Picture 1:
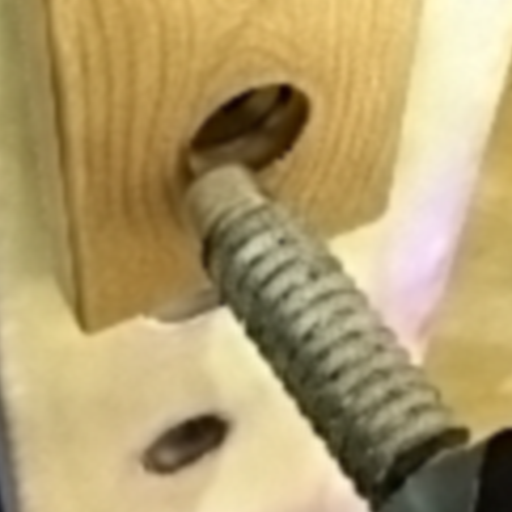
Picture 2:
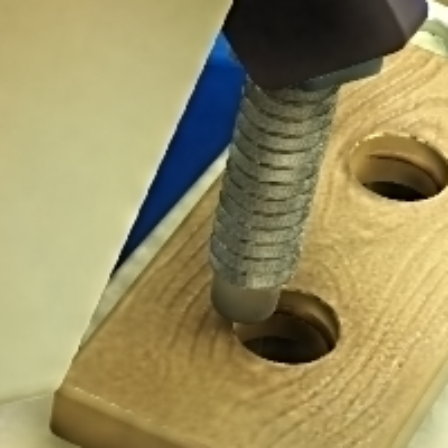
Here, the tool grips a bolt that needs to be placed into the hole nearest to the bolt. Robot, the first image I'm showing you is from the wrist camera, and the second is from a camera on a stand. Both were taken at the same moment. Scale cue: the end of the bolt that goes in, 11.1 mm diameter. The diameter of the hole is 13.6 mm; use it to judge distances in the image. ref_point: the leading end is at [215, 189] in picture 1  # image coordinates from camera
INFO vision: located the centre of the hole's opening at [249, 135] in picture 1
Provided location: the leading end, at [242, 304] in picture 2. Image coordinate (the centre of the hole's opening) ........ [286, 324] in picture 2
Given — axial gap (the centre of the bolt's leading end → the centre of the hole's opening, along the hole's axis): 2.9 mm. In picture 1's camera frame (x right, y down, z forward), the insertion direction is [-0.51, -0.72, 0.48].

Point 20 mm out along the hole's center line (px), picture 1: [346, 278]
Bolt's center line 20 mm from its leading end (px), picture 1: [316, 329]
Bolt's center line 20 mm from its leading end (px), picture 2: [269, 182]
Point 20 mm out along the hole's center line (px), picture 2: [308, 207]
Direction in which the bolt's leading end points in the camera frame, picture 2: [-0.22, 0.74, 0.63]
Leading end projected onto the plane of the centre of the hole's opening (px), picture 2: [239, 320]
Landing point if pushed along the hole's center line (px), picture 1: [202, 169]

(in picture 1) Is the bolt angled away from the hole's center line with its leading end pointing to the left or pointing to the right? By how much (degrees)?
Left, 2 degrees

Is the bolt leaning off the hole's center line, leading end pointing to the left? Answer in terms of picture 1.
Yes

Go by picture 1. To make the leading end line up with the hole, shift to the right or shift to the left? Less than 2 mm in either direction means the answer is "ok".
Right

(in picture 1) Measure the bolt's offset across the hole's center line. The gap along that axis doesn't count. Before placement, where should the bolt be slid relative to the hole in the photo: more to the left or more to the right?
It should be slid more to the right.

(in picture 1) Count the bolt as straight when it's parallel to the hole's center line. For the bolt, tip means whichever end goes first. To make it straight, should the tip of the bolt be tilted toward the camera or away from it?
The tip should be tilted 2° toward the camera.

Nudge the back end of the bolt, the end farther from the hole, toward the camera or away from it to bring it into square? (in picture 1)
Away from it
